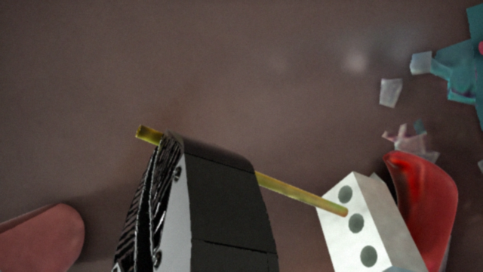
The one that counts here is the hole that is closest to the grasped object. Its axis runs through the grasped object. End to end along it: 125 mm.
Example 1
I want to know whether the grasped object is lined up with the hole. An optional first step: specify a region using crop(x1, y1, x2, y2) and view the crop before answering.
crop(290, 140, 390, 240)
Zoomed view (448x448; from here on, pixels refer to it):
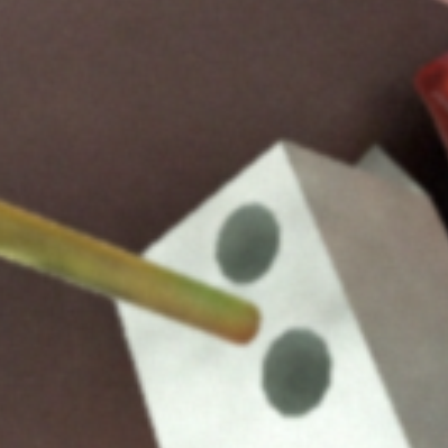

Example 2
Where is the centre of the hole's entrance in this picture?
[295, 372]

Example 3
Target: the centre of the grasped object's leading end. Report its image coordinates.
[244, 323]

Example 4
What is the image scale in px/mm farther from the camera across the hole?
6.0

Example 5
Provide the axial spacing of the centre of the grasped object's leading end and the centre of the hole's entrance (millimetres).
9

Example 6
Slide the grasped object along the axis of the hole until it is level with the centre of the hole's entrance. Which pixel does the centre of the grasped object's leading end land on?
[290, 338]

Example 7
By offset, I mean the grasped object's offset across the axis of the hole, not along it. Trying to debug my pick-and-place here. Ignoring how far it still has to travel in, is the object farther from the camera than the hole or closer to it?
Farther

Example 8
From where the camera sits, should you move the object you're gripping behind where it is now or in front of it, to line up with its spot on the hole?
In front

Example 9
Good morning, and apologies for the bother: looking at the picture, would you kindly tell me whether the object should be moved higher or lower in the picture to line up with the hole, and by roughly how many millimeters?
Lower, by 4 mm

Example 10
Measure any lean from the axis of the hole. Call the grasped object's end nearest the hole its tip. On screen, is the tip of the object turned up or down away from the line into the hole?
down

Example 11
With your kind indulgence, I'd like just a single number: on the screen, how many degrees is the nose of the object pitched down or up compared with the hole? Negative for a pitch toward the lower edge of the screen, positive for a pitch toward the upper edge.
-3°
